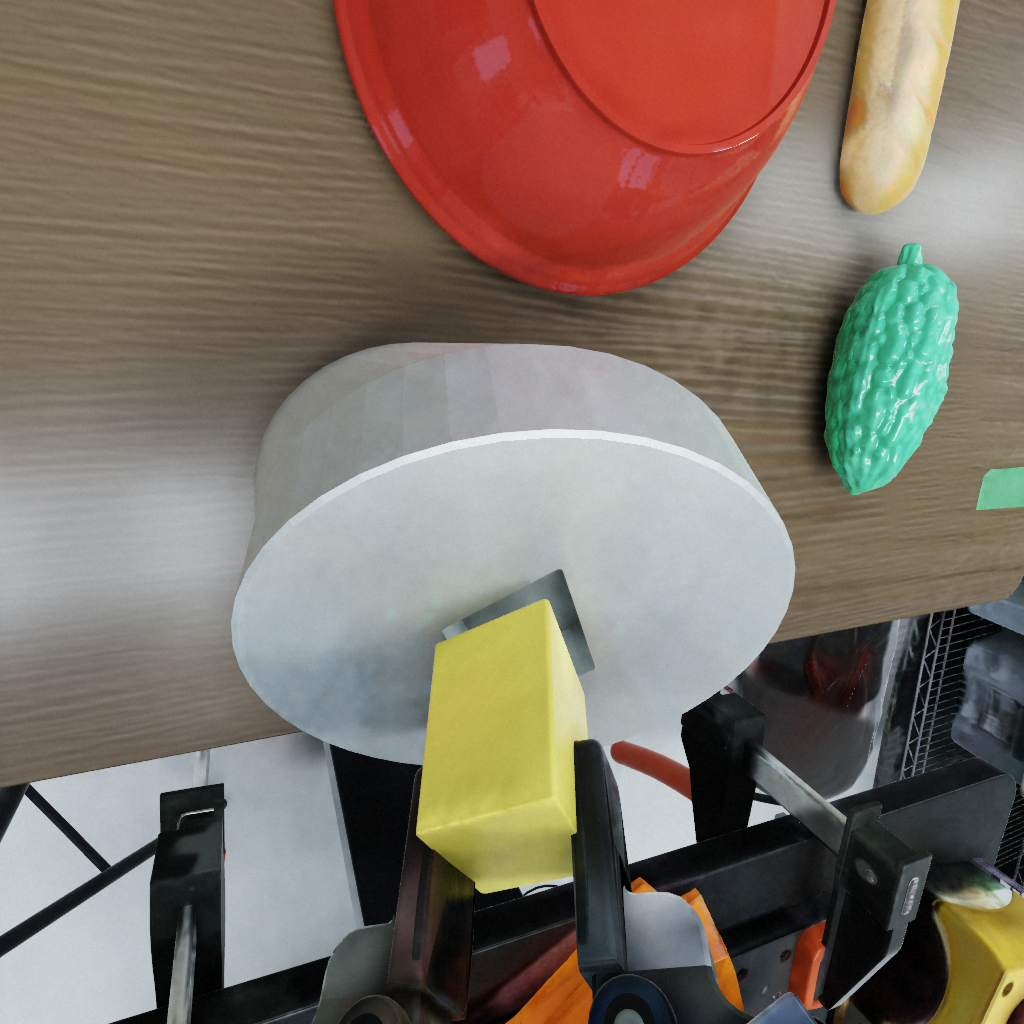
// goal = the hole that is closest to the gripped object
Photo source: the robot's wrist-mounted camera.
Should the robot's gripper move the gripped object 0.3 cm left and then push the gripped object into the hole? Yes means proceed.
No. That move goes the wrong way. Tilt the gripped object's rear end 6° right, pivoting on its leading end. Shift the gripped object 0.3 cm right. Then push it straight in.
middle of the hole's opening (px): (523, 650)
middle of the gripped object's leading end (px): (513, 669)
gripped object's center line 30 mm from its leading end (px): (514, 809)
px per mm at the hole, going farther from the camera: 2.4
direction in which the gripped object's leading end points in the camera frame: [-0.01, -0.71, 0.71]
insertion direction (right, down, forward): [-0.12, -0.70, 0.71]
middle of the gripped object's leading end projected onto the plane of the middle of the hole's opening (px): (511, 652)
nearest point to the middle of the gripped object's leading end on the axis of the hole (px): (525, 667)
